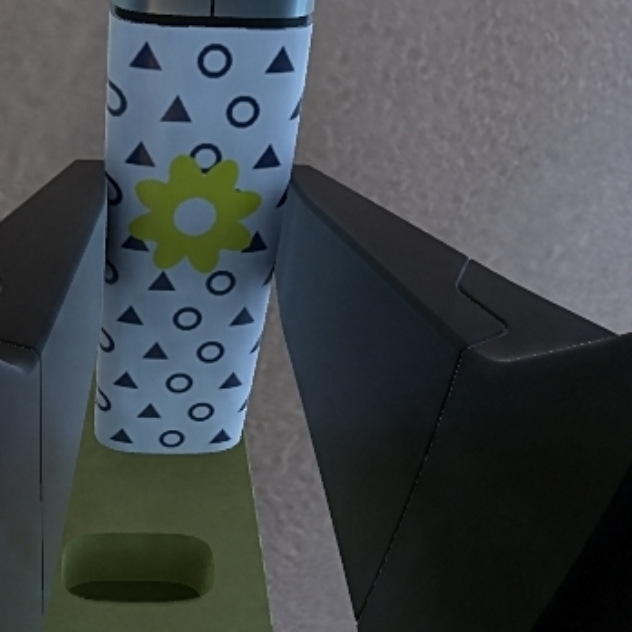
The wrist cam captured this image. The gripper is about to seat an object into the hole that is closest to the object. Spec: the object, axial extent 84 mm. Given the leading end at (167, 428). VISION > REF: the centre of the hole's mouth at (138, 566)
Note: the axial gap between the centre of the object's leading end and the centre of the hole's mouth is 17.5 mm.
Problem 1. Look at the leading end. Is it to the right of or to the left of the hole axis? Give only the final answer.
Right
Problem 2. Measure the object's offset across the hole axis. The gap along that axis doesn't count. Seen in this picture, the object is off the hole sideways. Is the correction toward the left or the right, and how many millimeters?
Toward the left, 2.0 mm
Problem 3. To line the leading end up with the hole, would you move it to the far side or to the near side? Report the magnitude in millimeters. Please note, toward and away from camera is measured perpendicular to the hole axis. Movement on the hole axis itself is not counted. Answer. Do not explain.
15.3 mm to the near side
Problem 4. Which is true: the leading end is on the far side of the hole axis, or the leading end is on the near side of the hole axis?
Far side
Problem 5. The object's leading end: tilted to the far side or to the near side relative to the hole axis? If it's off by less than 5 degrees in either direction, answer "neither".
neither
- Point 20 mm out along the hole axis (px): (146, 495)
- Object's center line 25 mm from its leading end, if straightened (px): (180, 309)
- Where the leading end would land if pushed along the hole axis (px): (159, 493)
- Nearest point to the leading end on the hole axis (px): (144, 505)
